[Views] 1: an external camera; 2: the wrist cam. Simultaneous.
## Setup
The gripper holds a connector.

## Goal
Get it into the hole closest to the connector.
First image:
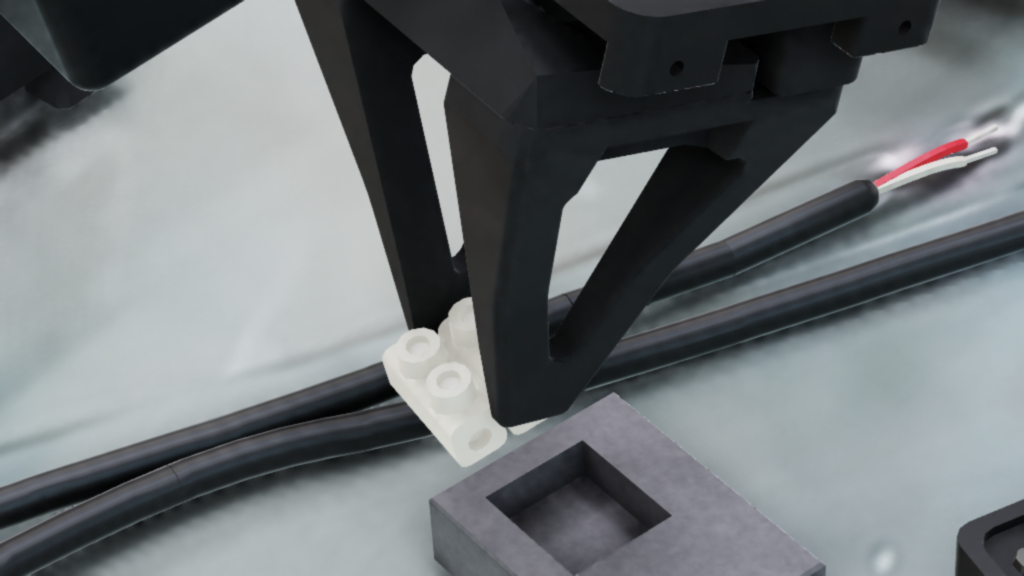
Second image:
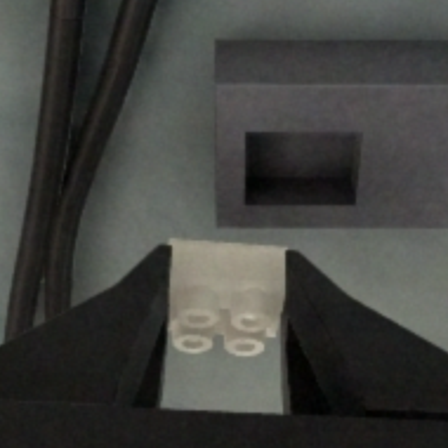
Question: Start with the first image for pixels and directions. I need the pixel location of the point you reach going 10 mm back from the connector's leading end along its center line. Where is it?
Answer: (464, 363)
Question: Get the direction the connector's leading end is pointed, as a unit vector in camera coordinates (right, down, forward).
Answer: [0.19, 0.66, 0.72]
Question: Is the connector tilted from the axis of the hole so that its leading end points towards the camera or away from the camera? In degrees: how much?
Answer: away, 6°
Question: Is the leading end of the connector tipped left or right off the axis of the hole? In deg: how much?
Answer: right, 9°
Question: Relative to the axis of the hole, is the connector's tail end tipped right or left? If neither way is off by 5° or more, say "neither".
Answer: left
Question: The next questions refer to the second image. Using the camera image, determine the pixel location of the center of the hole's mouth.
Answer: (301, 170)
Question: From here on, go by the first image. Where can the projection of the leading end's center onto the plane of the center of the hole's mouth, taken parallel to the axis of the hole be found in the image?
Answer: (482, 476)
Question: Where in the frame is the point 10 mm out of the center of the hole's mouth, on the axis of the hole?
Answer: (576, 466)
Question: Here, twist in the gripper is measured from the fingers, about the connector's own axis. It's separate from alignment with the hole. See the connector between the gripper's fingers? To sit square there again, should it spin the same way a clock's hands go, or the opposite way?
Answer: It should spin the opposite way to a clock's hands, by 4°.
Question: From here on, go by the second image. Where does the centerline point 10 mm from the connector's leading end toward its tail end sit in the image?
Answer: (222, 311)
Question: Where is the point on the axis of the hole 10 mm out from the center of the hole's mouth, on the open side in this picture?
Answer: (304, 204)
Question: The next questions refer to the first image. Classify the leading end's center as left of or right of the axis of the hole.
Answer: left
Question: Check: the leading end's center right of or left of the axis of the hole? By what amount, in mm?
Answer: left, 16.7 mm
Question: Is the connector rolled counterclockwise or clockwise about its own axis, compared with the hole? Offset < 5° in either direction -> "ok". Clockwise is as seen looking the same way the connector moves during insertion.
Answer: clockwise
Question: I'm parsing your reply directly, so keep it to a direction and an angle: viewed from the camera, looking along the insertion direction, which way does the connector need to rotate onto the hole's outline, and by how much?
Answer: counterclockwise 7°
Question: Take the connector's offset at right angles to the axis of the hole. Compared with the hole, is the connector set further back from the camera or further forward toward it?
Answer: Further back
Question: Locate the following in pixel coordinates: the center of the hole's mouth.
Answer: (578, 506)
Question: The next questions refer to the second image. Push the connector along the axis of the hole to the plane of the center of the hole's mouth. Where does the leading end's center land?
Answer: (224, 196)
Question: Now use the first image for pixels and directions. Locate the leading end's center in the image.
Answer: (476, 400)
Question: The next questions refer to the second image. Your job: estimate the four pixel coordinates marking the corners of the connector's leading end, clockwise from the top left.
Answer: (169, 234), (287, 243), (272, 292), (162, 285)
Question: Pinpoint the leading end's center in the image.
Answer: (223, 265)
